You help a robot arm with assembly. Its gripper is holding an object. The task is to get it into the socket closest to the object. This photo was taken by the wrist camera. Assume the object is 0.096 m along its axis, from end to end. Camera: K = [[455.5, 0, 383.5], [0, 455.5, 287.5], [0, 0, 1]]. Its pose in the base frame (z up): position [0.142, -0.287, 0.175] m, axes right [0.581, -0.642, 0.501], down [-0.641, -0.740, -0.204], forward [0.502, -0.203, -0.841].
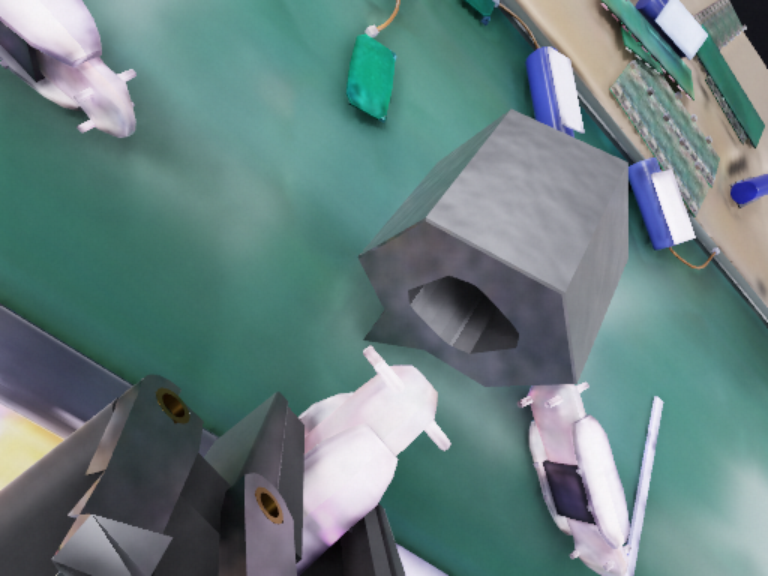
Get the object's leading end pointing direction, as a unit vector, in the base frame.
[0.91, -0.05, 0.42]

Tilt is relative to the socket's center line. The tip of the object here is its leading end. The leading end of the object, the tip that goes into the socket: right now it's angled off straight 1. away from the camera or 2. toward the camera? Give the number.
2

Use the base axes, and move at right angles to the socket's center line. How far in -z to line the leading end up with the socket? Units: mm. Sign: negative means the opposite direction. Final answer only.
0.4

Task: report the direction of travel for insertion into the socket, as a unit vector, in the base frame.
[1.00, 0.07, 0.00]

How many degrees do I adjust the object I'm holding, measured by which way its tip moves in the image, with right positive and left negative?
-17°

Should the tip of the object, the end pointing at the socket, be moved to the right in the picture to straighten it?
No

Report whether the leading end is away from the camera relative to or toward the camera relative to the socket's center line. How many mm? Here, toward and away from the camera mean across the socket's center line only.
Toward, 0.2 mm
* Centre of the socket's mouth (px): x=460, y=318
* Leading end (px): x=424, y=379
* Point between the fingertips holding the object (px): x=301, y=482
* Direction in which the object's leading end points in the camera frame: [0.77, -0.63, 0.11]

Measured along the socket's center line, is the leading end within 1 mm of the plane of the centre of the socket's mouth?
No
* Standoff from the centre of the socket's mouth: 23.9 mm
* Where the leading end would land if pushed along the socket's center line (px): x=461, y=318
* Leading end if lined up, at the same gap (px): x=422, y=378
